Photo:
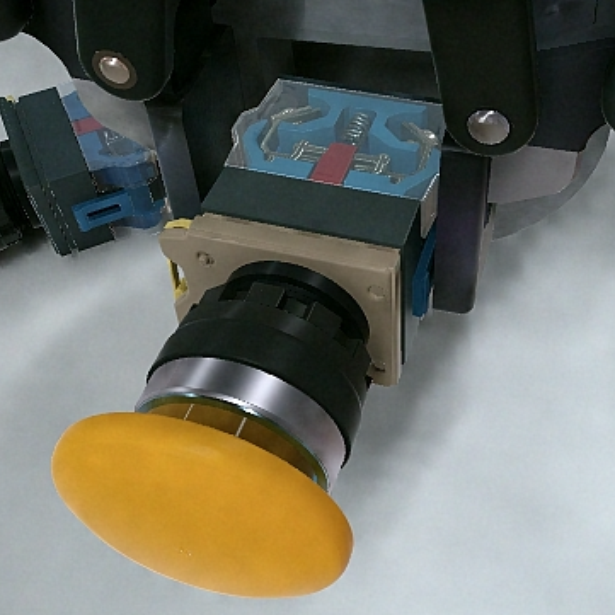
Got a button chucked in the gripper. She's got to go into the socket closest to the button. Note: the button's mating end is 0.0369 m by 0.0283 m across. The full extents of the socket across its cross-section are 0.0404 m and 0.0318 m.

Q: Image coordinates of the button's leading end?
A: [373, 148]
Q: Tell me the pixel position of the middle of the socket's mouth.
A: [376, 115]
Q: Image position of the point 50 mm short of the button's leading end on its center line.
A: [275, 360]
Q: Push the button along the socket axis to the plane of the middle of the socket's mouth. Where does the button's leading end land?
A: [378, 127]
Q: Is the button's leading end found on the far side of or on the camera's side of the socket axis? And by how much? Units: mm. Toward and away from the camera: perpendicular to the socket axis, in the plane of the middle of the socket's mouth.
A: far side, 3.0 mm
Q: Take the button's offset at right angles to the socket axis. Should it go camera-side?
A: Yes.
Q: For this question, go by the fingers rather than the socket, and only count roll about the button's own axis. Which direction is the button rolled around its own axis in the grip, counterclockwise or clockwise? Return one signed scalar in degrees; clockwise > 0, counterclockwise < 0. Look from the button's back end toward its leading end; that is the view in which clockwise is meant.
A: -1
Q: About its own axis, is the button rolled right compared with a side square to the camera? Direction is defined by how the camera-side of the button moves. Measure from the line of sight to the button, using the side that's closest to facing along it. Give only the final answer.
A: no
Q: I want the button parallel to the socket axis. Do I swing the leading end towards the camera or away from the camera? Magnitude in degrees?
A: towards, 7°
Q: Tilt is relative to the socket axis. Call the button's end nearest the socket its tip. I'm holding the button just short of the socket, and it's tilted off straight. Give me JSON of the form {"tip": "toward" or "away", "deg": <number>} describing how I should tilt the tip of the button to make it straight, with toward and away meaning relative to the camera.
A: {"tip": "toward", "deg": 7}
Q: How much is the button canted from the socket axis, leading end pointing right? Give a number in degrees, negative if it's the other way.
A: 8
